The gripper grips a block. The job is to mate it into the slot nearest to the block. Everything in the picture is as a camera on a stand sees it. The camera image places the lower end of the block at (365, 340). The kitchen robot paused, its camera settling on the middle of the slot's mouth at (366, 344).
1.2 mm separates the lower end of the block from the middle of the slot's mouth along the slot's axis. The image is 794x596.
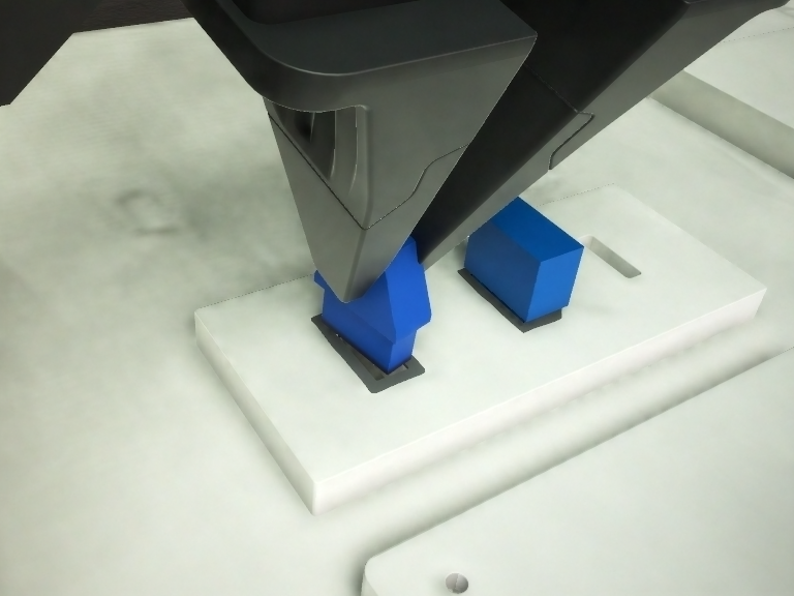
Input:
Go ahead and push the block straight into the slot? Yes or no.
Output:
No. Swing the block's rear end 2 degrees left and 4 degrees away from the camera, pivoting on its bottom. Turn it 14 degrees clockwise, as seen from its rear end. Then guide it straight in.
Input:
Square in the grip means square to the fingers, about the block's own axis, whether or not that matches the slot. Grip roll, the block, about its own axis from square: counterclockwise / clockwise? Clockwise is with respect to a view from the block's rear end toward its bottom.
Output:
counterclockwise
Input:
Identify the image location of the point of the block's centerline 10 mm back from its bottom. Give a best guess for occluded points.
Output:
(371, 301)
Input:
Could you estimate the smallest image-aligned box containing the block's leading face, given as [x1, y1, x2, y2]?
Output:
[320, 307, 411, 375]
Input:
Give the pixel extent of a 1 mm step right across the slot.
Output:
5.2
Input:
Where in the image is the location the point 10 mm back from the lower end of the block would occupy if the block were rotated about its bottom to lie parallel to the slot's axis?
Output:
(369, 299)
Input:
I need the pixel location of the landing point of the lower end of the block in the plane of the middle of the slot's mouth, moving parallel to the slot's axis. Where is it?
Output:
(365, 344)
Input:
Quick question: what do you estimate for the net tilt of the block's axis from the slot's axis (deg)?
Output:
5
